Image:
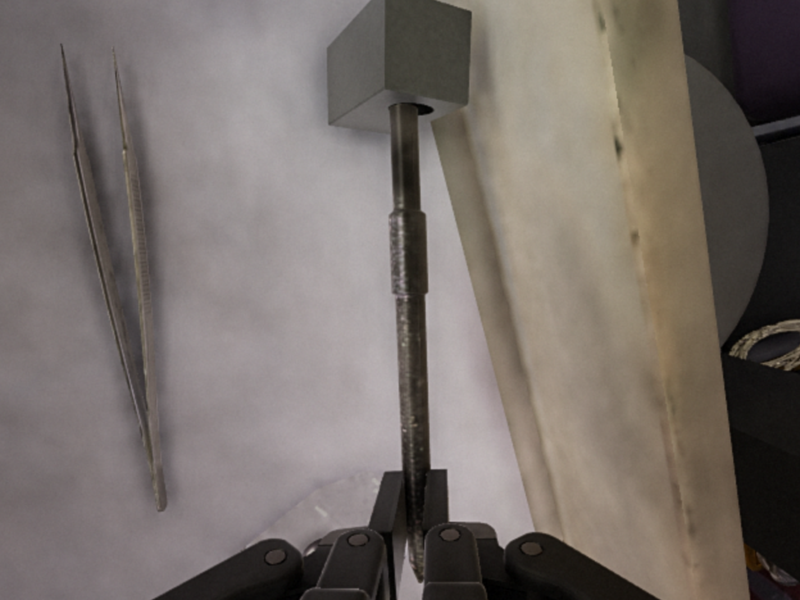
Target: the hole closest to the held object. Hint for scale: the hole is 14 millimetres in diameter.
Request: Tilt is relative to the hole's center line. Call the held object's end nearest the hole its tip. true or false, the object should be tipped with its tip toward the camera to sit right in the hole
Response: true

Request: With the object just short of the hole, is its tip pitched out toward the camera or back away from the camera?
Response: Back away from the camera

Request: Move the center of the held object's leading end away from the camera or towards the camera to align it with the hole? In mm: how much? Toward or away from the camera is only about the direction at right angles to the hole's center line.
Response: away, 6.4 mm

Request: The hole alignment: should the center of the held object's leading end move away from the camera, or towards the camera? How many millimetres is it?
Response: away, 6.4 mm

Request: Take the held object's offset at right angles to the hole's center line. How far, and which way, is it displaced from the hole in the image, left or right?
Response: 2.3 mm left

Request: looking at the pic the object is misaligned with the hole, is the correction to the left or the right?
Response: to the right

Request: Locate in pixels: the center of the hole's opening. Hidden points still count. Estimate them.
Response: (411, 109)

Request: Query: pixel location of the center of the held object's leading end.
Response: (403, 108)

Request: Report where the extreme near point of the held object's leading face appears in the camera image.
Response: (403, 103)

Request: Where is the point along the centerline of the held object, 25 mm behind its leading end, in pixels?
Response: (406, 197)

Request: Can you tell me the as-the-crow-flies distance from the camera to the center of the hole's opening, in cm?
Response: 16.6 cm

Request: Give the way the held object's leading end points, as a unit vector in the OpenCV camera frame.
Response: [-0.03, -0.99, -0.14]

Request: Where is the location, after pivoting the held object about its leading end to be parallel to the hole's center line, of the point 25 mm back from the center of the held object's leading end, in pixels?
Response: (402, 198)

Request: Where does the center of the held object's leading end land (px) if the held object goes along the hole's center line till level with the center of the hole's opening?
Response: (403, 103)
